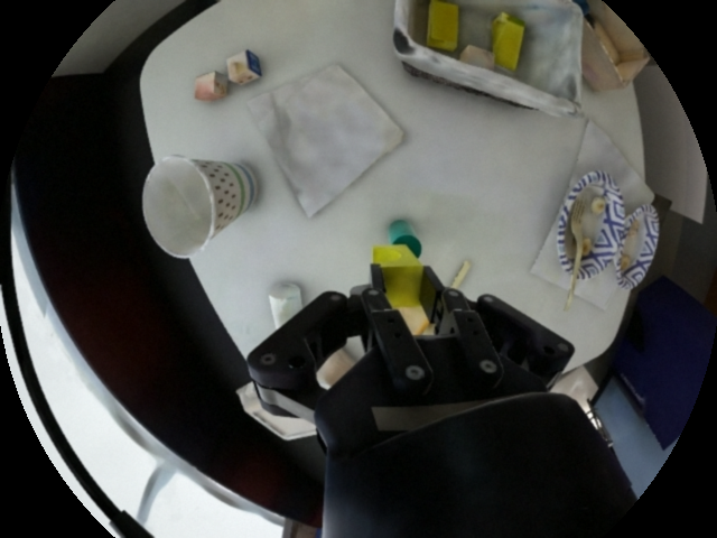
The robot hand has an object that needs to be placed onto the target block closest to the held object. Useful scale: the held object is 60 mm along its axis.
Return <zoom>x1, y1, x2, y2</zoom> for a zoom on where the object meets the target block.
<zoom>340, 200, 460, 320</zoom>
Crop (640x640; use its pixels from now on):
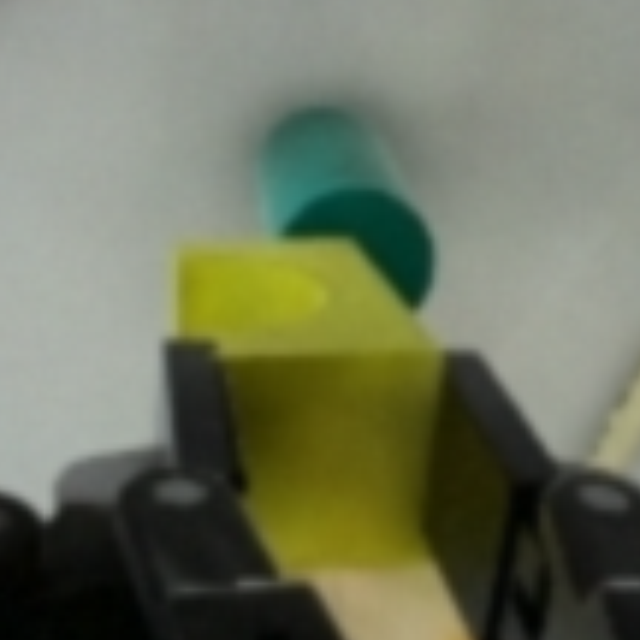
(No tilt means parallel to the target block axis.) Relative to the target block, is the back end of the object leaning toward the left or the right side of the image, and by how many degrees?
Toward the right side, 5.1 degrees
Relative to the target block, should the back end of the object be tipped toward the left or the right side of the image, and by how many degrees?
Toward the left side, 5.1 degrees
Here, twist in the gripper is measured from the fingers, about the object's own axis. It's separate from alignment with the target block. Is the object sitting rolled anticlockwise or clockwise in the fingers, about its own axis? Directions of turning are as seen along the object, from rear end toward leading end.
Anticlockwise
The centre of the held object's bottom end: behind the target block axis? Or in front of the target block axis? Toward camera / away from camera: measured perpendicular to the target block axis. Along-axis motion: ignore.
Behind
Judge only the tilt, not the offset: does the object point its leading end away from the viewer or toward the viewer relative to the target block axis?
Away
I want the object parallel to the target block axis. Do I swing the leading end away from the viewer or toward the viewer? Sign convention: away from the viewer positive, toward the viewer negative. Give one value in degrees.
-5.0
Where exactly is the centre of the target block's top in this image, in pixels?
[355, 267]
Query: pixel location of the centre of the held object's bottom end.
[262, 325]
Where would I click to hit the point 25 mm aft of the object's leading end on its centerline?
[283, 374]
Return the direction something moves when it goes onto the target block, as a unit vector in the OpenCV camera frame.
[0.05, -0.42, 0.91]
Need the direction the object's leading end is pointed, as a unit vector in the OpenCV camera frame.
[-0.01, -0.32, 0.95]
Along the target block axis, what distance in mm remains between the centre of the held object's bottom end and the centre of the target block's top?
Can't tell exactly from this far: probably 0 to 16 mm. A closer look would settle it.
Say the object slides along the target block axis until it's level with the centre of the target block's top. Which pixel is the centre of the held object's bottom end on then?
[259, 301]
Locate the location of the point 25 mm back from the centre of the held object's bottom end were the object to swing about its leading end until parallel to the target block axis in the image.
[272, 391]
